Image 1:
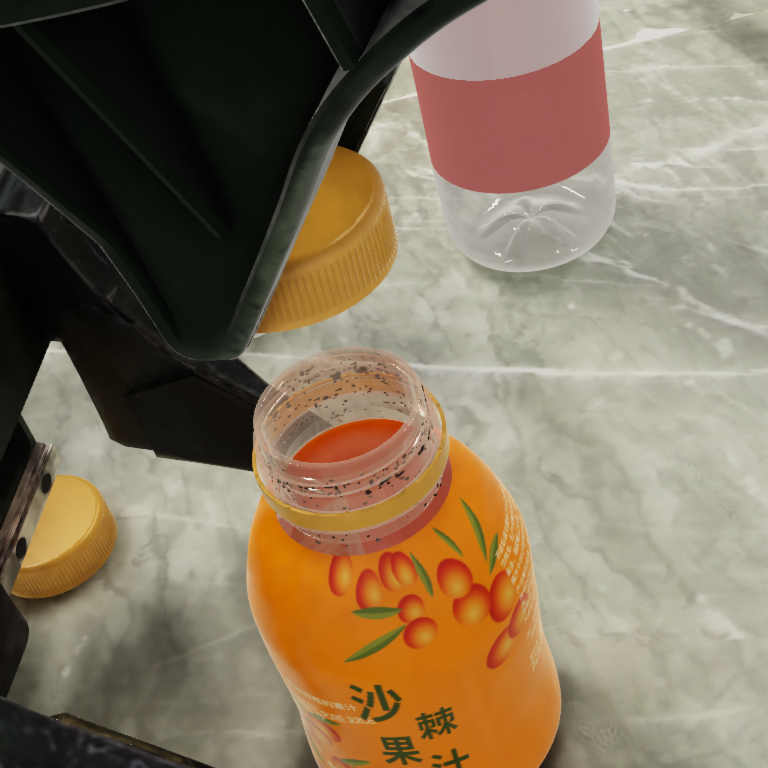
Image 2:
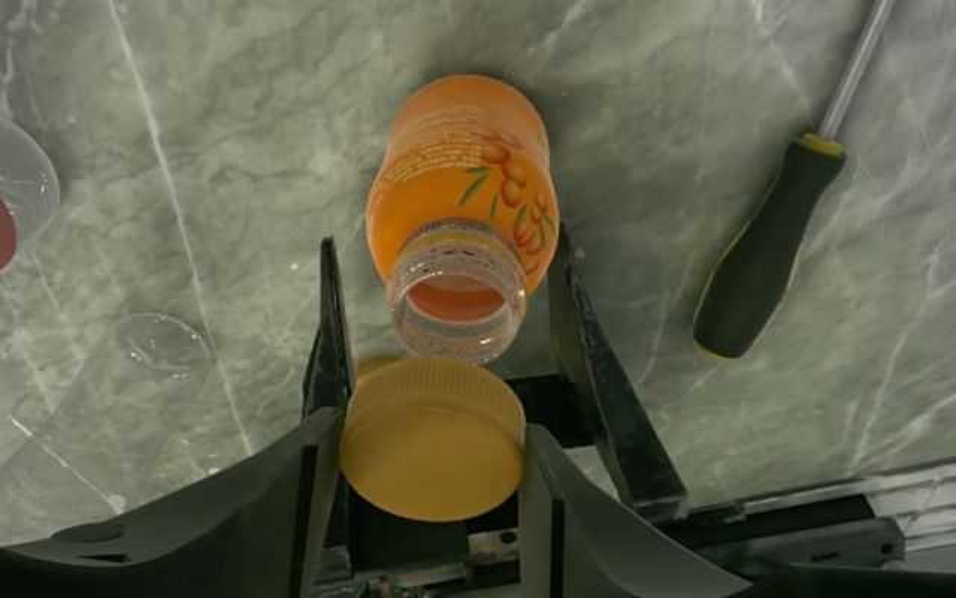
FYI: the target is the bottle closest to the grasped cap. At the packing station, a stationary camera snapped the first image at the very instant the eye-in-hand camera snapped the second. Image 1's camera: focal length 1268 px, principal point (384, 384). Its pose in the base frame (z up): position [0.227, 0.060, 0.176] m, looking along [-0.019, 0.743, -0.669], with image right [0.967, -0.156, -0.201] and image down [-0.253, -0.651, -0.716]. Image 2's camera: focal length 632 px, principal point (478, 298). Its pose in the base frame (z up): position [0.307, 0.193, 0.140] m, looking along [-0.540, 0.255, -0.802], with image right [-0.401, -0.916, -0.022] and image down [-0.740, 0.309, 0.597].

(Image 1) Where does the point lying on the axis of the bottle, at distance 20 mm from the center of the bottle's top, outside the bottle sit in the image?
(312, 328)
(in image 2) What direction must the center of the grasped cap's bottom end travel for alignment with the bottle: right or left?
Right
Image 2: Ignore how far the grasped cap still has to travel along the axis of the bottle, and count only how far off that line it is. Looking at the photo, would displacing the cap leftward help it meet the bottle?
No
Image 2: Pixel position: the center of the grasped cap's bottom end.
(436, 422)
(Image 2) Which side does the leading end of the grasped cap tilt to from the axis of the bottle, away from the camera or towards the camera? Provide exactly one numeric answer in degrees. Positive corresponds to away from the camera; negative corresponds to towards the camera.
1
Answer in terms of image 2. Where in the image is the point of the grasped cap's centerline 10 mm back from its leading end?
(432, 457)
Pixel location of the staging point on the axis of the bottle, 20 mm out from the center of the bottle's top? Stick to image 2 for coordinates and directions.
(450, 374)
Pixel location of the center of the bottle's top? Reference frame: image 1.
(336, 404)
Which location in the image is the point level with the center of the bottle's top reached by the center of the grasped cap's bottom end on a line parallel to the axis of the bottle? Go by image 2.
(445, 327)
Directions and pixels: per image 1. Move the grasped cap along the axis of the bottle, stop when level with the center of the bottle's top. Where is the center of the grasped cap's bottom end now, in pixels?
(332, 395)
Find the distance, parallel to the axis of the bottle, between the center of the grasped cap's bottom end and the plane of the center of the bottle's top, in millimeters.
34 mm
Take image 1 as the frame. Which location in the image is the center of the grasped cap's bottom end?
(289, 260)
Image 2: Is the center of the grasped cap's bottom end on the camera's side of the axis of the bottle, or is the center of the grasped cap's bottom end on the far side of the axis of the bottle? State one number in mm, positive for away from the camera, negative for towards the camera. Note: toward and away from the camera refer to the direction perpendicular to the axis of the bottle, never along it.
2
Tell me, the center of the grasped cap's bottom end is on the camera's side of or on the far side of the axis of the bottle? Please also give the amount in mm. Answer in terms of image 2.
Far side, 2 mm
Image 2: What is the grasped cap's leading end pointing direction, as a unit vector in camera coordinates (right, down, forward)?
[0.04, -0.59, 0.81]
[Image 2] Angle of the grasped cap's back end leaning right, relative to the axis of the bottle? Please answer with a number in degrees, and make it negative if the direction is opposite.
-1
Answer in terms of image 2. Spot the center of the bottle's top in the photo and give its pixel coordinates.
(454, 322)
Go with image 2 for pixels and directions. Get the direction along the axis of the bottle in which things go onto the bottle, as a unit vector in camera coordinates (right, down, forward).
[0.02, -0.60, 0.80]
